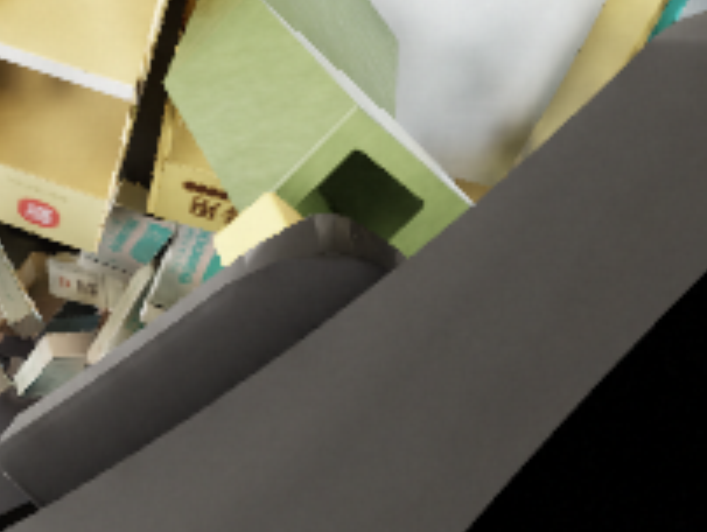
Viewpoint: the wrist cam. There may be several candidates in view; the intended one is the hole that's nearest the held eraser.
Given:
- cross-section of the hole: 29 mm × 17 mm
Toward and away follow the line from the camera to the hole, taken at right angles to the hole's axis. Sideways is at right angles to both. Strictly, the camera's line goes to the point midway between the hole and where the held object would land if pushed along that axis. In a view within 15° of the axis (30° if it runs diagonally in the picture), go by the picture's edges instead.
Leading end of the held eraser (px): (282, 246)
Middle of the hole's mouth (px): (363, 207)
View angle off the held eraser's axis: 45°
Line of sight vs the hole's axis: 52°
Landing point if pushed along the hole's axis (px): (275, 235)

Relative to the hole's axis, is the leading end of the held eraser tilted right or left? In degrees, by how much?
Right, 3°

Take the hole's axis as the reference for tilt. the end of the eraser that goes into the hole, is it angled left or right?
right

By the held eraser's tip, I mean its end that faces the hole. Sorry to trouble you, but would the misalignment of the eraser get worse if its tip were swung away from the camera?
Yes

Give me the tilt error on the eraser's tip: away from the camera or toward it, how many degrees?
Away from the camera, 7°
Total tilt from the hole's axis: 8°
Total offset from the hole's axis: 19 mm
